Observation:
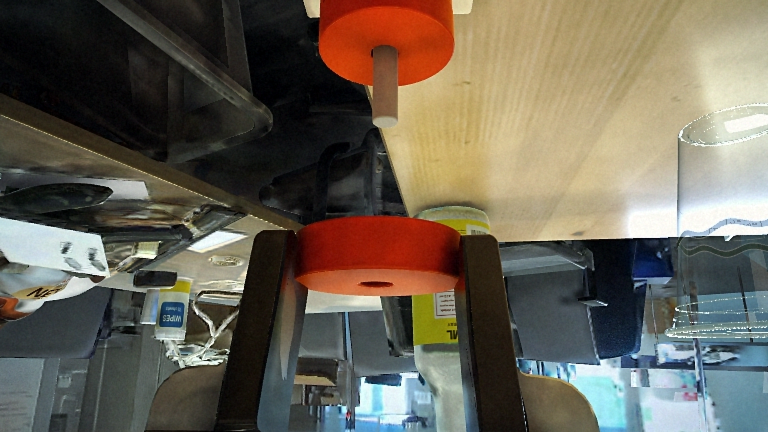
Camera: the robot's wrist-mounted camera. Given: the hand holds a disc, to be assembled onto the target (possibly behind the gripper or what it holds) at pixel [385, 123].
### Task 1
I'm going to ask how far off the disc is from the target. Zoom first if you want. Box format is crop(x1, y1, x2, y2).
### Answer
crop(290, 50, 600, 360)
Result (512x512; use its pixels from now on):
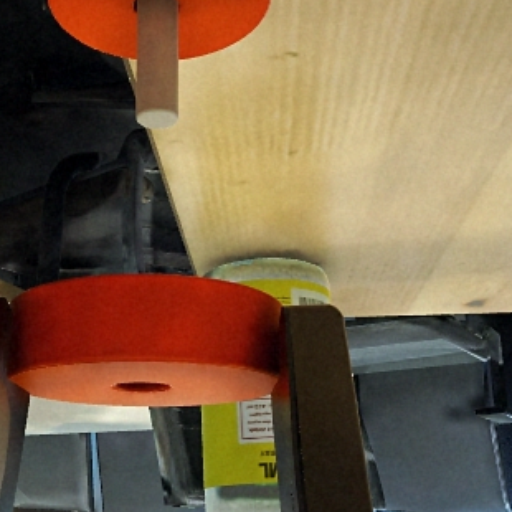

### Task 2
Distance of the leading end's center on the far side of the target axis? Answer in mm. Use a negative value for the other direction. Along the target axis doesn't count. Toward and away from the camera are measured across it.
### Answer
-11

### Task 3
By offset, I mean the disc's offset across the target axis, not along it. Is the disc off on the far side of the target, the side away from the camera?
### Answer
No

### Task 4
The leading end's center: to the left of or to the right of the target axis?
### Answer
Left

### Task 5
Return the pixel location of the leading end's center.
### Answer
[146, 311]

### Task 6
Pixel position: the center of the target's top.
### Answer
[157, 120]

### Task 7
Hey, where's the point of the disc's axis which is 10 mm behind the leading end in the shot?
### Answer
[145, 385]

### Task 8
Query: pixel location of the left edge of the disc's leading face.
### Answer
[9, 310]

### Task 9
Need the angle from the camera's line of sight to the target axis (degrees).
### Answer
63

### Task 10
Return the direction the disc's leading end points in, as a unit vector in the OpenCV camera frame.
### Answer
[0.01, -0.96, 0.29]

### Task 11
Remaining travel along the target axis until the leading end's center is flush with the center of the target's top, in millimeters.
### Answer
34 mm

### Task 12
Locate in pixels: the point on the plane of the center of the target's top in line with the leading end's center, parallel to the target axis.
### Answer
[147, 84]
